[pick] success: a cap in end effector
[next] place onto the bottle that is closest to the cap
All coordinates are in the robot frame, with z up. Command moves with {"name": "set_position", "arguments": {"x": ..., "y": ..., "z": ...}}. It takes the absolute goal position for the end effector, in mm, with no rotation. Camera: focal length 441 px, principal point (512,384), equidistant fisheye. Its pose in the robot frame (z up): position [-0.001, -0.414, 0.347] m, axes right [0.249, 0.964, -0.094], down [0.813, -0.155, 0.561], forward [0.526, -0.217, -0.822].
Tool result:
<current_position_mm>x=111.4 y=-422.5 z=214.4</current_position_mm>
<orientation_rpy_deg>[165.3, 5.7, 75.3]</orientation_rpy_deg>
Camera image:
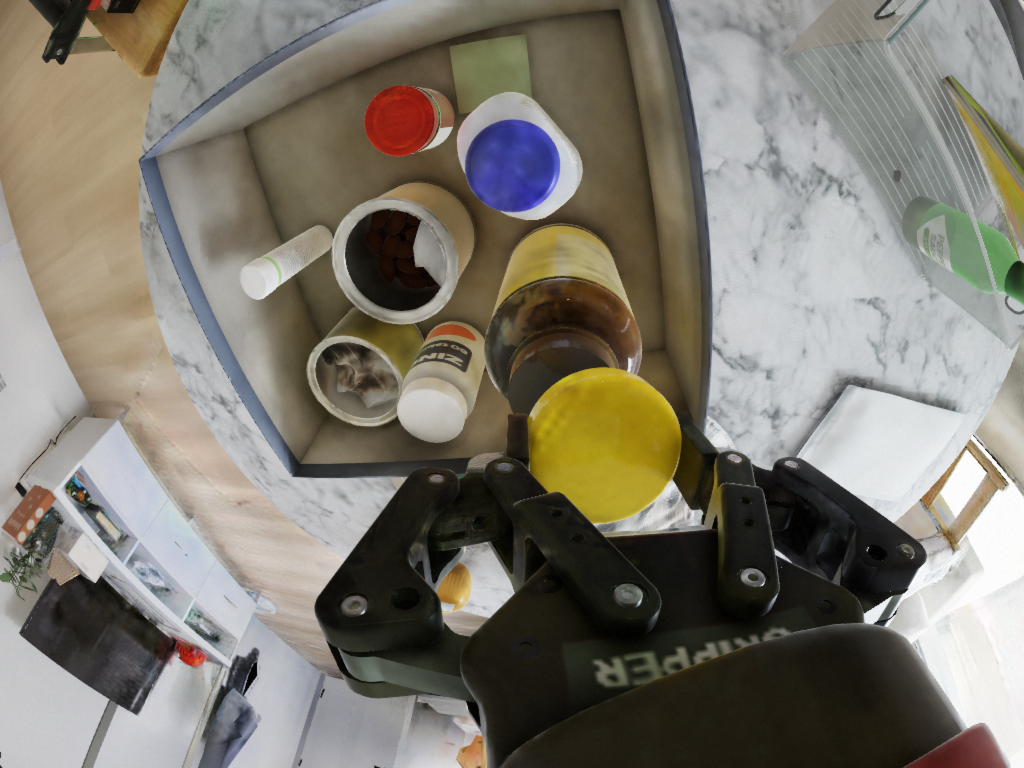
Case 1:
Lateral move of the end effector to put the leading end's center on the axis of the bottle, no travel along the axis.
{"name": "set_position", "arguments": {"x": 113.5, "y": -436.2, "z": 214.4}}
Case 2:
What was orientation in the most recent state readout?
[165.3, 5.7, 75.3]
